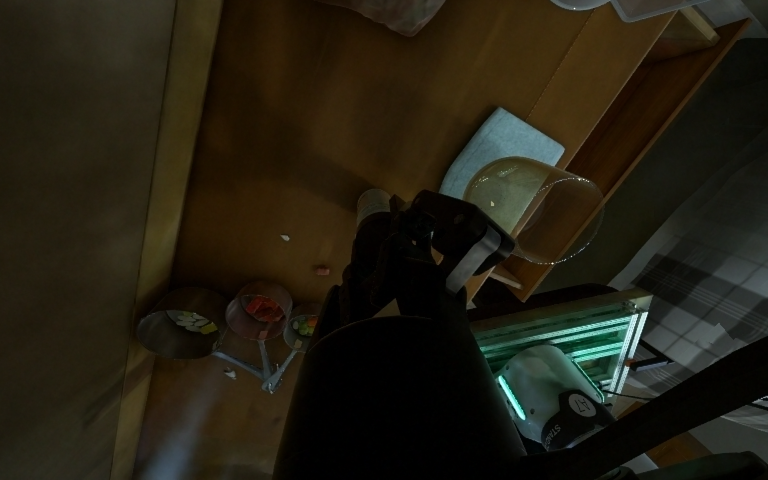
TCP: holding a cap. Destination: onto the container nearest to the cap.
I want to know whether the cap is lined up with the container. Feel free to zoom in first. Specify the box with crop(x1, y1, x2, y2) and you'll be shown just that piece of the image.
crop(340, 180, 440, 280)
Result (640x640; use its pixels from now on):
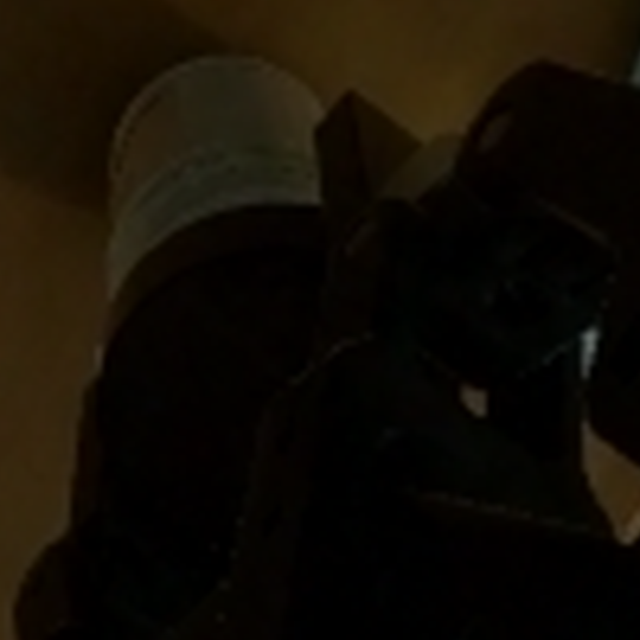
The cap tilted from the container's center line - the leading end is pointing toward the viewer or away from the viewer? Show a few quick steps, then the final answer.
Leading end at (277, 361)
10 mm back along its center line: (280, 405)
If it were straight, that would be at (285, 392)
The difference has a component of 11.9 px away from the viewer
At about 7.7 px/mm, that's 11.9 / 7.7 = 1.5 mm
Its back end leans asin(1.5 / 10) = 9° that way, so its leading end points toward the viewer
Answer: Toward
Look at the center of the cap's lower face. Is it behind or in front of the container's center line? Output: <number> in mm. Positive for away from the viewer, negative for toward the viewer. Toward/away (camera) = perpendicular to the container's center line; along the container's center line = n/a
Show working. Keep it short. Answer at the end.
Leading end at (277, 361), container at (264, 327)
Gap along the axis ≈ 13.6 mm
Pushed straight on, it lands at (267, 323)
Its miss has a component of 3.4 px toward the viewer
Scale that way ≈ 7.02 px/mm
Offset = 3.4 / 7.02 = 0.5 mm
Answer: -0.5
